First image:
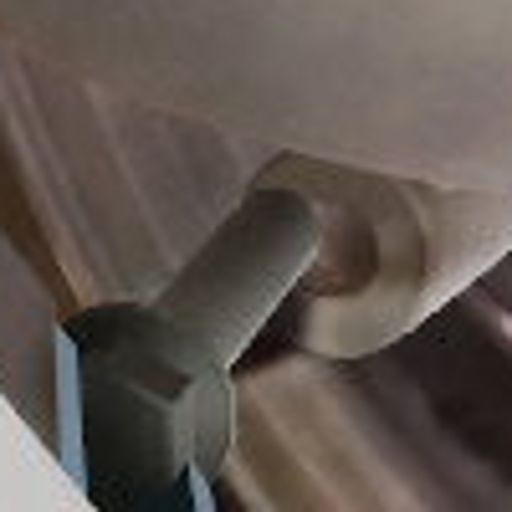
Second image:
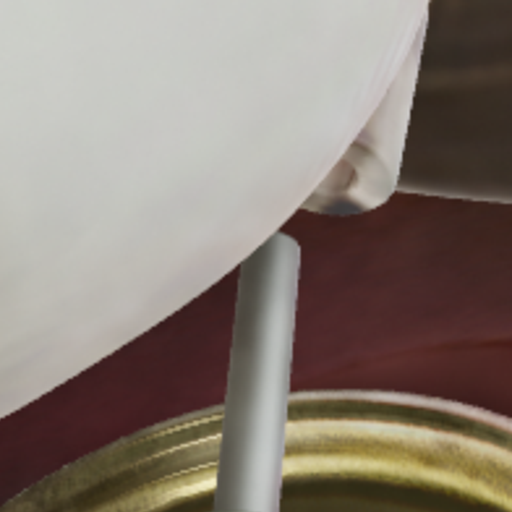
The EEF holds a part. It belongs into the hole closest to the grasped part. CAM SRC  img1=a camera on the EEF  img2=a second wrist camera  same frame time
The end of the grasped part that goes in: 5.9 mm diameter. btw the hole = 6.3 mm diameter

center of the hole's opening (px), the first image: (329, 253)
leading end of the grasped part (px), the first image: (277, 228)
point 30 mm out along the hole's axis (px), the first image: (170, 368)
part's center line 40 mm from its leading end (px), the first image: (100, 443)
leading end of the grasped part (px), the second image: (271, 245)
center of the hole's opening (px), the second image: (326, 175)
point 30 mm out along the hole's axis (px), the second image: (276, 419)
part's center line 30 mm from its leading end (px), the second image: (246, 505)
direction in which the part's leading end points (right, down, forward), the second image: [0.08, -0.71, 0.70]
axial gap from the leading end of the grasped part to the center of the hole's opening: 11.8 mm
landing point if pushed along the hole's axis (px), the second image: (291, 155)
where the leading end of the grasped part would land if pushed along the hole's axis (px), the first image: (335, 189)
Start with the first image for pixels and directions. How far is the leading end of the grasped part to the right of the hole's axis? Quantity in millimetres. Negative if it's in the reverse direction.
0.5
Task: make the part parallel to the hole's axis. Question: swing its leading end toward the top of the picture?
no
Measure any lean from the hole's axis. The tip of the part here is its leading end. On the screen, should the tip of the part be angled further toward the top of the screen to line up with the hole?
No
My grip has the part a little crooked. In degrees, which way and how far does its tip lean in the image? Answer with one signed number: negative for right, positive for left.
5.7°
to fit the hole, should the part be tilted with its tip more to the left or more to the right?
right
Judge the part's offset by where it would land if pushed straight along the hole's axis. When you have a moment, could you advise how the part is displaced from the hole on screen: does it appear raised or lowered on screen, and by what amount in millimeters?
Raised, 4.5 mm
